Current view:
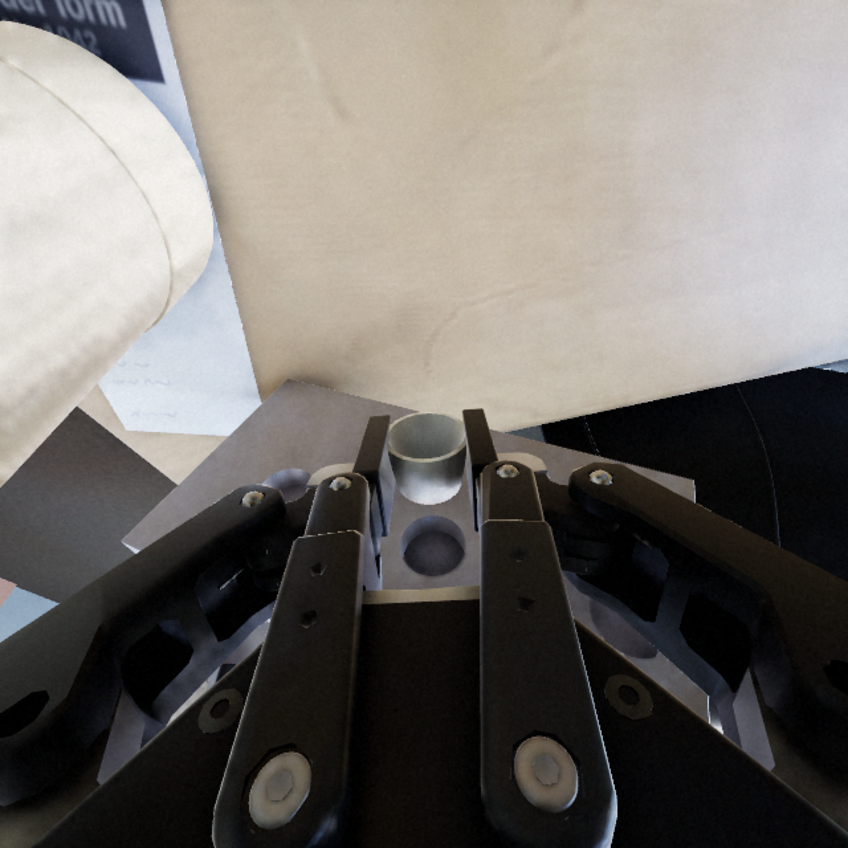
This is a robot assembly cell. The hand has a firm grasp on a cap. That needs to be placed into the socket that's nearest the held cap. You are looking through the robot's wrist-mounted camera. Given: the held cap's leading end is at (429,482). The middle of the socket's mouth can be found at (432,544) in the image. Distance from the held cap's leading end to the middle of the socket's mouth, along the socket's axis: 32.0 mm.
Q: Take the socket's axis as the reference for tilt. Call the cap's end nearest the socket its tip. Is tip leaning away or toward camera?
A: toward
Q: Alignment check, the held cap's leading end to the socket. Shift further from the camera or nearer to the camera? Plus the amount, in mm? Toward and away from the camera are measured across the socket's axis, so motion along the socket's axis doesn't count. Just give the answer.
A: nearer, 5.6 mm
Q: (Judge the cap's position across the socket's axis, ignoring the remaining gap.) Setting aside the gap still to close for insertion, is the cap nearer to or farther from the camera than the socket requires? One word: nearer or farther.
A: farther
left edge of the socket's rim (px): (400,546)
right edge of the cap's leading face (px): (461,480)
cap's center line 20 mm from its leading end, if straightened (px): (426,443)
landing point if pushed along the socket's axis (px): (433,531)
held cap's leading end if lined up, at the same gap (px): (429,496)
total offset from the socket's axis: 5.7 mm
